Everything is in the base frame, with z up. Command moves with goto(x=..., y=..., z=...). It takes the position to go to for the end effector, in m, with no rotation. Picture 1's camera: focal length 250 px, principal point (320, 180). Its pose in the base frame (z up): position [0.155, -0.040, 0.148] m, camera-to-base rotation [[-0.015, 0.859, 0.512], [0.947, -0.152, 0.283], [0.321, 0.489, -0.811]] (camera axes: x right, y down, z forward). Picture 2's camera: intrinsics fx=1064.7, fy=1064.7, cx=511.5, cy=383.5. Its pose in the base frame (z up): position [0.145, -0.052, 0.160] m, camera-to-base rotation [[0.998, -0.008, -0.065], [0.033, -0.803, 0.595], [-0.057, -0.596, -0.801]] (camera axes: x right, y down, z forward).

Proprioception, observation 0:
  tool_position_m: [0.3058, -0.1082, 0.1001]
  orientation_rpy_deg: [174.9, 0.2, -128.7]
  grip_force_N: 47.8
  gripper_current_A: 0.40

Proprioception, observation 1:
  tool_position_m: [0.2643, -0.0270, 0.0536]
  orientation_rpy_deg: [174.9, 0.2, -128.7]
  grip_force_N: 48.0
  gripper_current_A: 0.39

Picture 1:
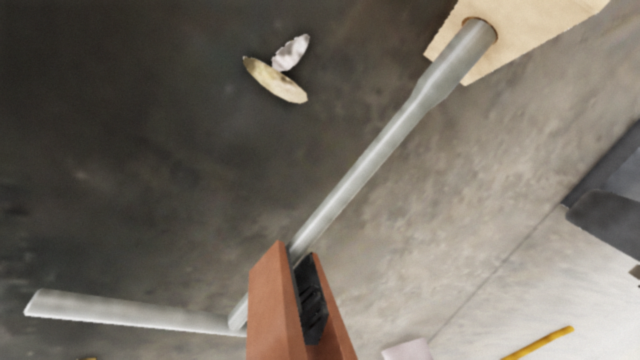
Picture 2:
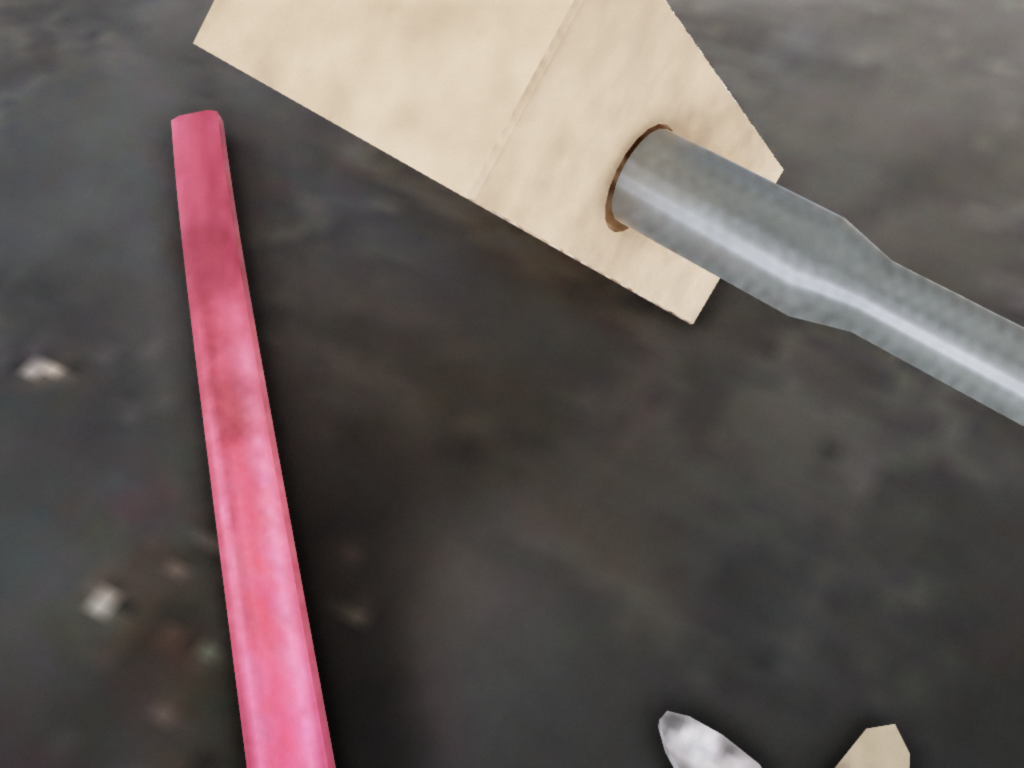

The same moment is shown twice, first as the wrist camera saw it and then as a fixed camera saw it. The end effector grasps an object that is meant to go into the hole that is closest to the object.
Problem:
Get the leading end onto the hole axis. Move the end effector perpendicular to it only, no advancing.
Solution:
goto(x=0.2654, y=-0.0256, z=0.0509)
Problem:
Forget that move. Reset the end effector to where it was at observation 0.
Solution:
goto(x=0.3058, y=-0.1082, z=0.1001)
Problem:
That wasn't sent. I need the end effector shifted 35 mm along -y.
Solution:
goto(x=0.2643, y=-0.0620, z=0.0536)
